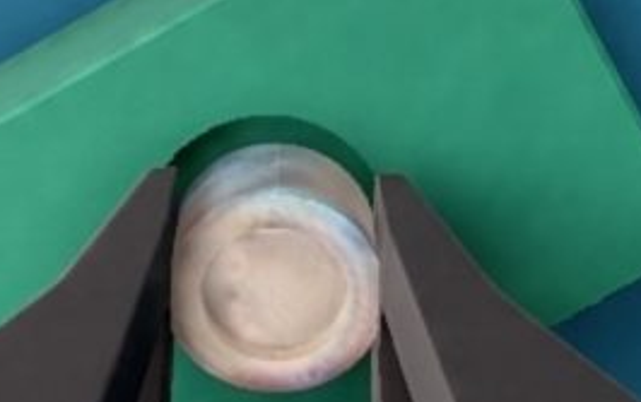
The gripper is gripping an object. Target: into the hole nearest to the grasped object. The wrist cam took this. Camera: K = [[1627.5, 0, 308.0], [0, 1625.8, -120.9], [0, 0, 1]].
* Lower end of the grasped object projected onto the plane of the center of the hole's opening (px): [272, 226]
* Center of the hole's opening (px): [267, 232]
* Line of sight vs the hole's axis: 25.0 degrees
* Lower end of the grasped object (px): [275, 238]
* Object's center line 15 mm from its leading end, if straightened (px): [288, 302]
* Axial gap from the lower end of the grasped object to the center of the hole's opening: 3 mm
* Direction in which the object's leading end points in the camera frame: [-0.03, -0.21, 0.98]

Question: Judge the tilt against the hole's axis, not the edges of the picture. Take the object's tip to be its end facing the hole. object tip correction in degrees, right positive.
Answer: -4.7

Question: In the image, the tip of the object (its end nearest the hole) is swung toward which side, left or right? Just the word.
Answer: right

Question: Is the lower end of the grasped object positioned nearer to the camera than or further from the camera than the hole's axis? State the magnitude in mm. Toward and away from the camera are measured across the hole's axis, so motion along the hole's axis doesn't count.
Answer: Nearer, 1 mm

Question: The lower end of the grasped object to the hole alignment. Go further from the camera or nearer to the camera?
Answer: Further
